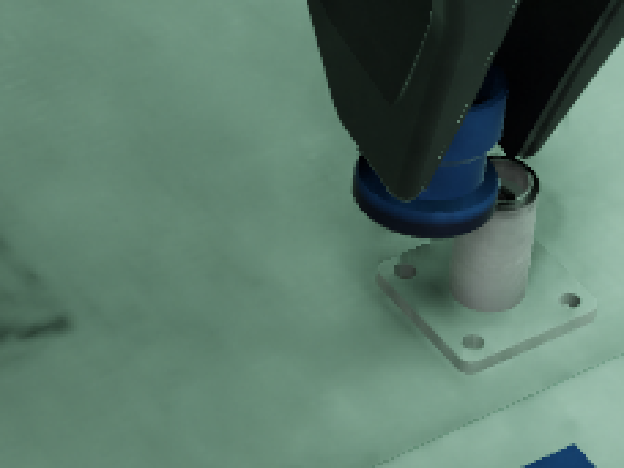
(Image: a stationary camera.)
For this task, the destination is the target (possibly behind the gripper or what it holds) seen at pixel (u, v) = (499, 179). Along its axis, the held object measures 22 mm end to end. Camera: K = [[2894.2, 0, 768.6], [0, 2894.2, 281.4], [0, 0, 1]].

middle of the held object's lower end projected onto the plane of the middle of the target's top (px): [422, 219]
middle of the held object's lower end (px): [424, 198]
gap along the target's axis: 3 mm
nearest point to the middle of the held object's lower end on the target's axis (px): [501, 160]
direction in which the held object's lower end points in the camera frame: [-0.18, 0.80, 0.58]
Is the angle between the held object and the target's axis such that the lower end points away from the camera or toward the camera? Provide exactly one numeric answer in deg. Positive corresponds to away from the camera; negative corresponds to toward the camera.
-6
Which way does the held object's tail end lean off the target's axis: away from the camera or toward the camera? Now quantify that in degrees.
away, 6°
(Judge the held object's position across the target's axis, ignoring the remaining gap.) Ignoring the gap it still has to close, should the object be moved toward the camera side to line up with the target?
No
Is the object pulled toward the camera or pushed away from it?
pulled
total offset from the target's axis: 10 mm
